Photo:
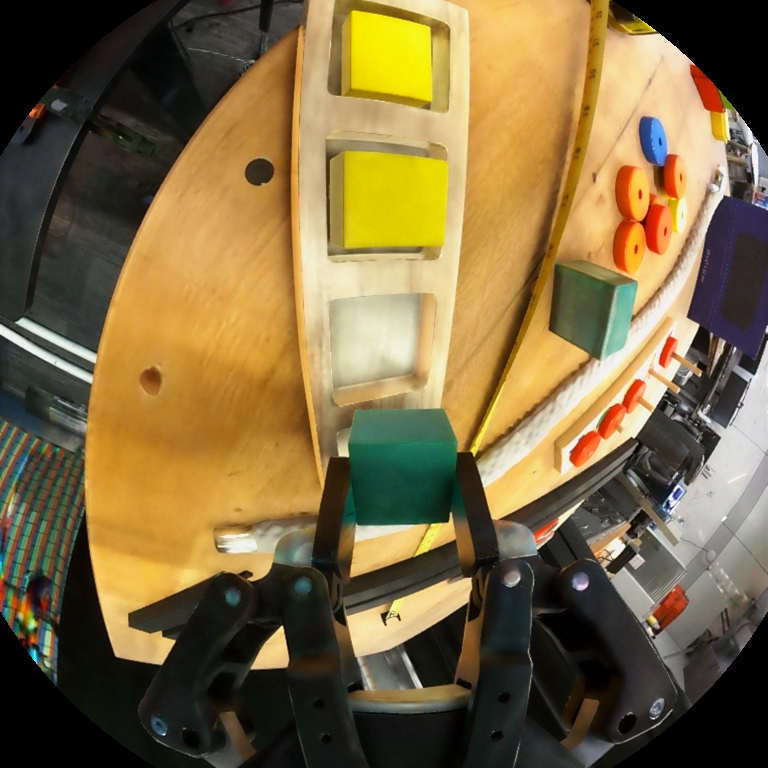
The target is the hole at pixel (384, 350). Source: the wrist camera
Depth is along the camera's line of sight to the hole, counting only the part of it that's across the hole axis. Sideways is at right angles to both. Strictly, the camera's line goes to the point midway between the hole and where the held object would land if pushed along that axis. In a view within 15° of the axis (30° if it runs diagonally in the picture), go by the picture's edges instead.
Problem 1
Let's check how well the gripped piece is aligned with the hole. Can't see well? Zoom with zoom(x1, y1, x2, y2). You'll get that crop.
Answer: zoom(190, 270, 550, 630)
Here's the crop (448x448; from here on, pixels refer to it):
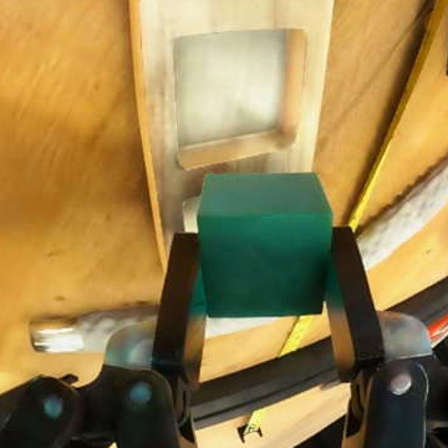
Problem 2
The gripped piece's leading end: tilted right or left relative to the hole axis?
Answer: right
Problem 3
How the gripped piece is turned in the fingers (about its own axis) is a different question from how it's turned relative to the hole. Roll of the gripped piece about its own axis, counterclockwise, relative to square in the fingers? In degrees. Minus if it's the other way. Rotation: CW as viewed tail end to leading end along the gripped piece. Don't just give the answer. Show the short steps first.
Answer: Across its leading end, its midline runs from [209, 224] to [314, 221]
Square in the fingers, that would run from [209, 225] to [314, 220]
So it's rolled about 1° clockwise
Answer: -1
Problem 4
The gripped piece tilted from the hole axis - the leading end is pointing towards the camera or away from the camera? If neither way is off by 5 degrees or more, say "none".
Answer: away
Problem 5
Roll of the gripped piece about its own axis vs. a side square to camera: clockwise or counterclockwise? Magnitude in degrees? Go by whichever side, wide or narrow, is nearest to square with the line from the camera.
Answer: clockwise, 3 degrees
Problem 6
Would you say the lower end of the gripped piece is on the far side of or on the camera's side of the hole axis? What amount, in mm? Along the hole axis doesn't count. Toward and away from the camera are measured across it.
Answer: far side, 31.0 mm
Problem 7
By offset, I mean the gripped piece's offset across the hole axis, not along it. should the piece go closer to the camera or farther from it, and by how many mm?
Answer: closer to the camera, 31.0 mm
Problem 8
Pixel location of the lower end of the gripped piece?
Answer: [262, 223]
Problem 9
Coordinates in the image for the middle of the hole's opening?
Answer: [242, 99]
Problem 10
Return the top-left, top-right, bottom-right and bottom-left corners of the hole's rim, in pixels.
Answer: [171, 37], [308, 27], [295, 147], [178, 170]
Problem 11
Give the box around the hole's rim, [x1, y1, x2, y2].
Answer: [171, 27, 308, 170]
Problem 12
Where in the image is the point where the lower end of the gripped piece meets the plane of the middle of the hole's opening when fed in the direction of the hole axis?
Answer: [244, 195]
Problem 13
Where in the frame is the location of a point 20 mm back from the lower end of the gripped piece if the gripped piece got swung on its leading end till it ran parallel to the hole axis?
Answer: [292, 271]
